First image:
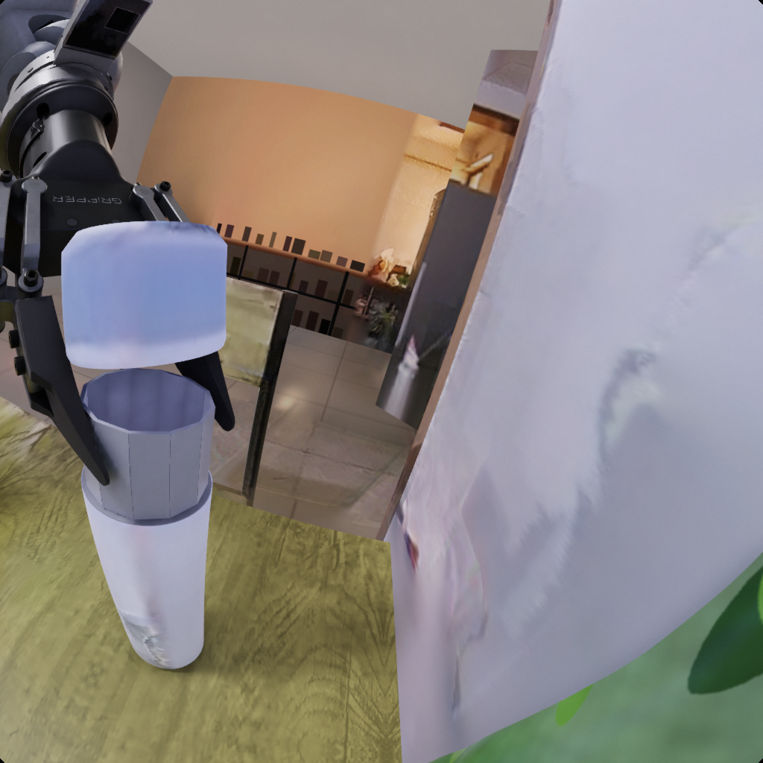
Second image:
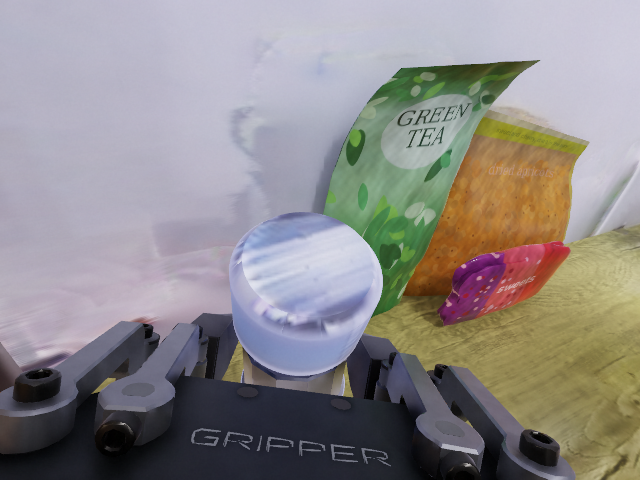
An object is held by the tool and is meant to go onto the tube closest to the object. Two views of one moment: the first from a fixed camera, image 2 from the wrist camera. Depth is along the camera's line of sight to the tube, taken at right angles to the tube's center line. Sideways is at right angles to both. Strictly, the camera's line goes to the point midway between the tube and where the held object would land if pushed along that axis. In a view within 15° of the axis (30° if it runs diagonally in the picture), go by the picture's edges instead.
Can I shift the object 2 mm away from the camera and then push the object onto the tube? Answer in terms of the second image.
No. Tilt the object's back end 4 degrees left and 13 degrees away from the camera, pivoting on its leading end. Then make that move, and push it straight on.
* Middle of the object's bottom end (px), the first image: (146, 348)
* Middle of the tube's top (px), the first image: (147, 396)
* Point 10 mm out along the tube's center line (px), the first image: (149, 366)
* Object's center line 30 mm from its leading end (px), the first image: (144, 248)
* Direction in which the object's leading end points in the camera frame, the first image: [-0.07, 0.96, 0.28]
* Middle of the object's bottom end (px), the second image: (298, 312)
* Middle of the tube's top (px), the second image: (296, 333)
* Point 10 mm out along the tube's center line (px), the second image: (297, 317)
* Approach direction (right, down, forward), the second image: [-0.09, 0.82, 0.57]
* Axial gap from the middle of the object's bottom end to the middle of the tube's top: 15 mm
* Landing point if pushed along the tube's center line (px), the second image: (297, 338)
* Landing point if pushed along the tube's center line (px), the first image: (143, 393)
